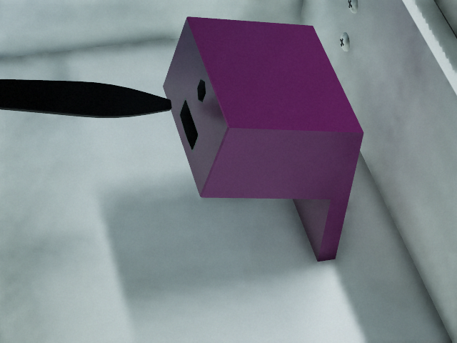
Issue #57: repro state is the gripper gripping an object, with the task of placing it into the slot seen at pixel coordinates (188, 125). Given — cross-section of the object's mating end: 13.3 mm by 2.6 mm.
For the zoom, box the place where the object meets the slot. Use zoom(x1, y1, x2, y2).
zoom(0, 0, 210, 210)
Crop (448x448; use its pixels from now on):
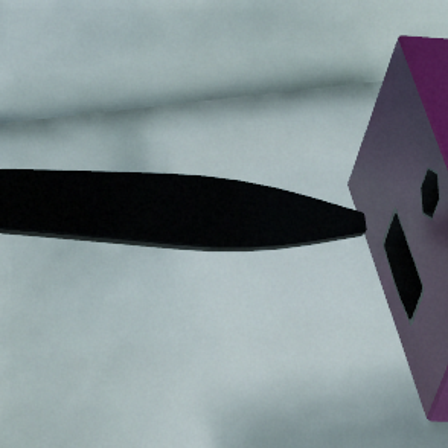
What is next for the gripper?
Tilt the object's rear end 3° further from the camera, pivoting on its leading end. Twist it 22° anticlockwise, as seen from its rear end. Shift the object 7.0 mm toward the bottom of the picture. Then push it straight in.
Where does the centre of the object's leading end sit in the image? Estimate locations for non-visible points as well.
(363, 224)
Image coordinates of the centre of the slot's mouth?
(402, 267)
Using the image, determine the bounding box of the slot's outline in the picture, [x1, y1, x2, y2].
[385, 213, 421, 319]
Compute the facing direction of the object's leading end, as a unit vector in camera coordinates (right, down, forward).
[0.90, 0.03, 0.44]
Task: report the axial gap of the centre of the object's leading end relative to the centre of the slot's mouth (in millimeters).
6.8
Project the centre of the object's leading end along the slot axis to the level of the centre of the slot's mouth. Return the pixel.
(400, 225)
